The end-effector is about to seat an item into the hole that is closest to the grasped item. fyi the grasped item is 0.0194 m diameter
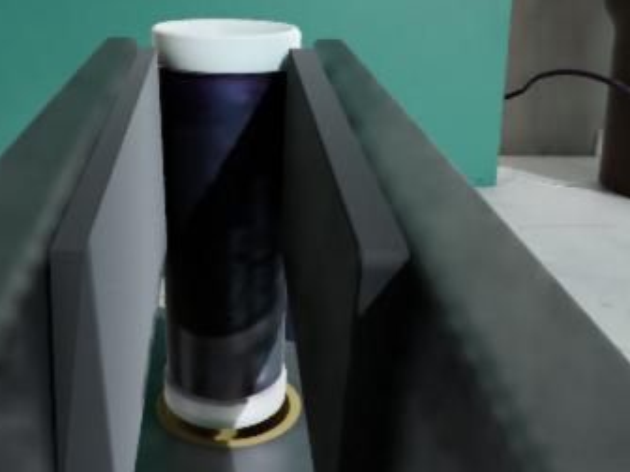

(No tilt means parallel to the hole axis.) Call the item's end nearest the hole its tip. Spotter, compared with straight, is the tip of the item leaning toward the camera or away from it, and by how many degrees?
Away from the camera, 4°
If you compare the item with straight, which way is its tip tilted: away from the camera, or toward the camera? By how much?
Away from the camera, 4 degrees
